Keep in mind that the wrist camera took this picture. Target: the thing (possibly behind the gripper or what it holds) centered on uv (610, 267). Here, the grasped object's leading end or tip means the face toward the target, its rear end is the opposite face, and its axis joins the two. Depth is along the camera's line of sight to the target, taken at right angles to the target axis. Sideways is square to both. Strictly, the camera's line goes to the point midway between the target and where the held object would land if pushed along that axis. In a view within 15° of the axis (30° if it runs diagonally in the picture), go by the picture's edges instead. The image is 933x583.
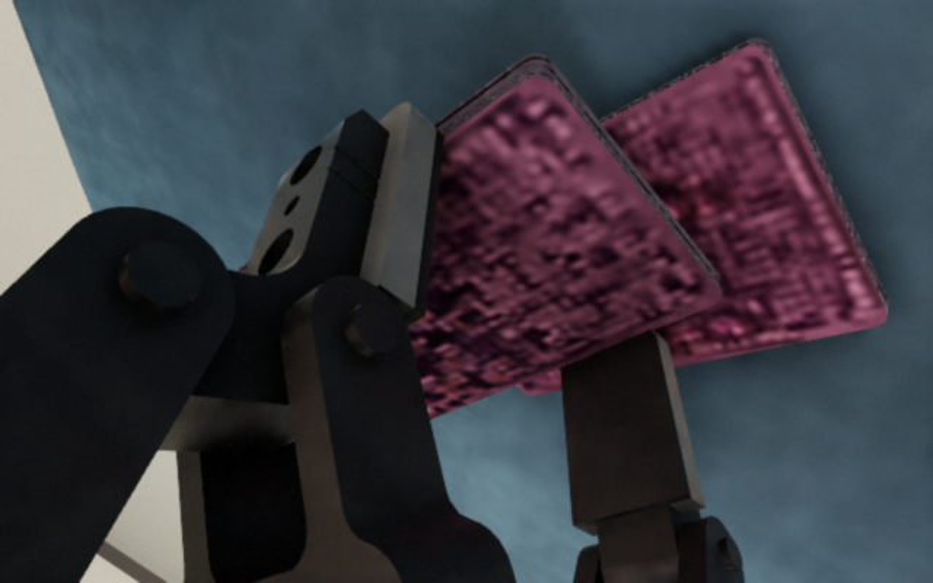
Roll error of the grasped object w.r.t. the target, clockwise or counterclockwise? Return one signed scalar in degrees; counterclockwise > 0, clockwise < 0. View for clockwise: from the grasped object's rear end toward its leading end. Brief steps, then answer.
Across its leading end, its midline runs from (328, 201) to (530, 358)
Matched to the target, that would run from (327, 202) to (530, 357)
So it's rolled about 0°
Answer: 0
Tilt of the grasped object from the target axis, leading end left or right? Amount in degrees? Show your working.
Leading end at (442, 290)
10 mm back along its center line: (439, 329)
If it were straight, that would be at (417, 319)
The difference has a component of 23.6 px right
At about 5.22 px/mm, that's 23.6 / 5.22 = 4.5 mm
Its rear end leans asin(4.5 / 10) = 27° that way, so its leading end points left
Answer: 27 deg left
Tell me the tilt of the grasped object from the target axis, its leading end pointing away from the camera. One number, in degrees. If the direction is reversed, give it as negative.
-1
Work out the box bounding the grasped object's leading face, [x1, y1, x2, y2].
[192, 44, 721, 416]
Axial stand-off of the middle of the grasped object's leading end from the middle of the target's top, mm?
29.0 mm
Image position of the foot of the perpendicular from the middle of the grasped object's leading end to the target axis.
(566, 346)
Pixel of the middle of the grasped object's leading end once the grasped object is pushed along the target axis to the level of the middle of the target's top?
(501, 223)
